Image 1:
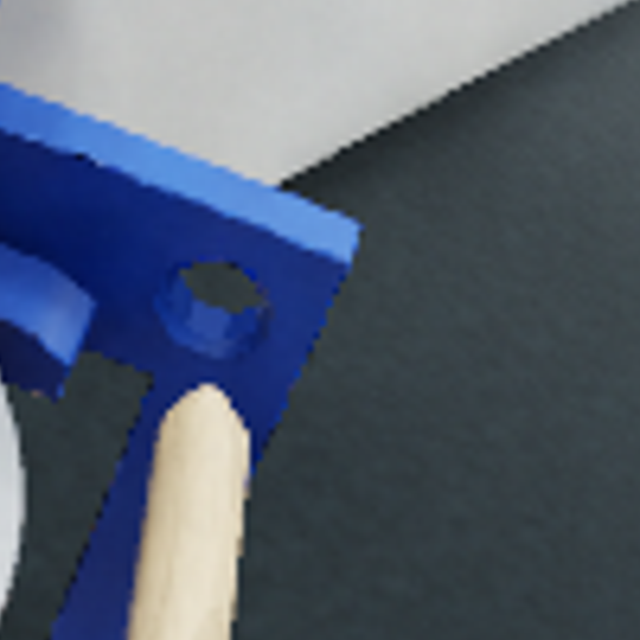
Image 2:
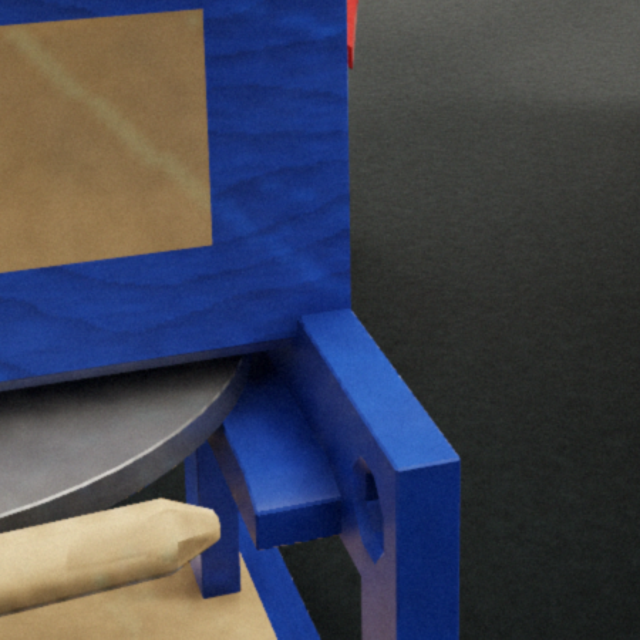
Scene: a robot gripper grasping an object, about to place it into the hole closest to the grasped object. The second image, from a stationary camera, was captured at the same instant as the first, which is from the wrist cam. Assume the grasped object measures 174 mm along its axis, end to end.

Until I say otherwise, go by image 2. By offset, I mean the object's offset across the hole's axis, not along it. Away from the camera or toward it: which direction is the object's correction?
Away from the camera.
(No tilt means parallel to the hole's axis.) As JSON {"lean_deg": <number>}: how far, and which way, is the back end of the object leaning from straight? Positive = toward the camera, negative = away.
{"lean_deg": 8}
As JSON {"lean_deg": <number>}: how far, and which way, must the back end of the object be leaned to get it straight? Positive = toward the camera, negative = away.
{"lean_deg": -8}
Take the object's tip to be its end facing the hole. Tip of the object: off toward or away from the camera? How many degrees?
Away, 8°
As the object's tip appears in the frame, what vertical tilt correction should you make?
Tip tilted down
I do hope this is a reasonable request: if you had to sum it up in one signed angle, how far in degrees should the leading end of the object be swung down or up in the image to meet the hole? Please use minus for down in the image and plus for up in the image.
-2°
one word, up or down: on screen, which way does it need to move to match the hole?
down
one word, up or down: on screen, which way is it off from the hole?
up
